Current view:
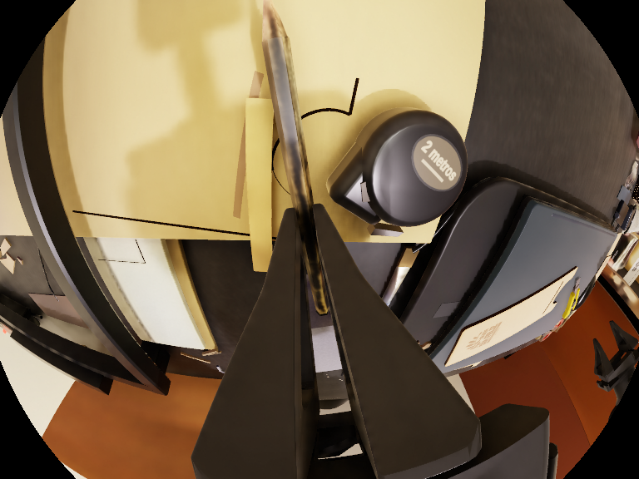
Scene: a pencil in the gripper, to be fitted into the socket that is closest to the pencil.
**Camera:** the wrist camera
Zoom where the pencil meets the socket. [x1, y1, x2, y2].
[280, 250, 380, 350]
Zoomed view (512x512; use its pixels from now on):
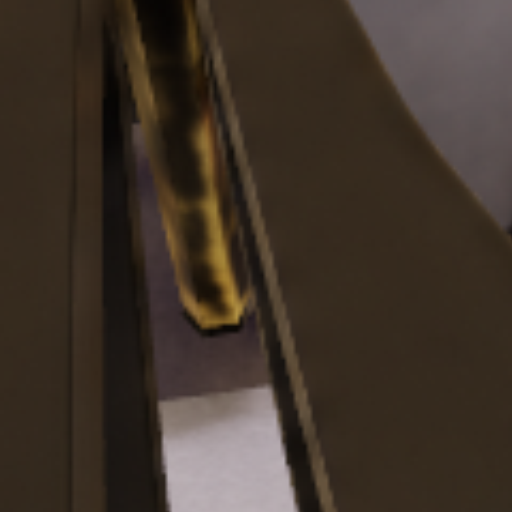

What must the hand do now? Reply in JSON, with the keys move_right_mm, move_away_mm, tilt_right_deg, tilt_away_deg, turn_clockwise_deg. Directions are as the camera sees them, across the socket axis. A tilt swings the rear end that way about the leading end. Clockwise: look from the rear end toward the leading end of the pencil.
{"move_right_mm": 0.0, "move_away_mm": 1.6, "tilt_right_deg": 0, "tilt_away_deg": 7, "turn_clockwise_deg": 0}

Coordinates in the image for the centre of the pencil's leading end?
(216, 300)

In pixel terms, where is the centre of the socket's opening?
(218, 308)

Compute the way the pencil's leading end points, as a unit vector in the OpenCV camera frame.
[0.11, 0.74, 0.67]

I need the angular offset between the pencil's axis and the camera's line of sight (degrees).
31

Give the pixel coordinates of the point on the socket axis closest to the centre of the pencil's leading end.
(214, 288)

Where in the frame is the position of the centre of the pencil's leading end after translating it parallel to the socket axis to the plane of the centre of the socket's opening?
(220, 320)

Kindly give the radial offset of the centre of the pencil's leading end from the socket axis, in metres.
0.0016
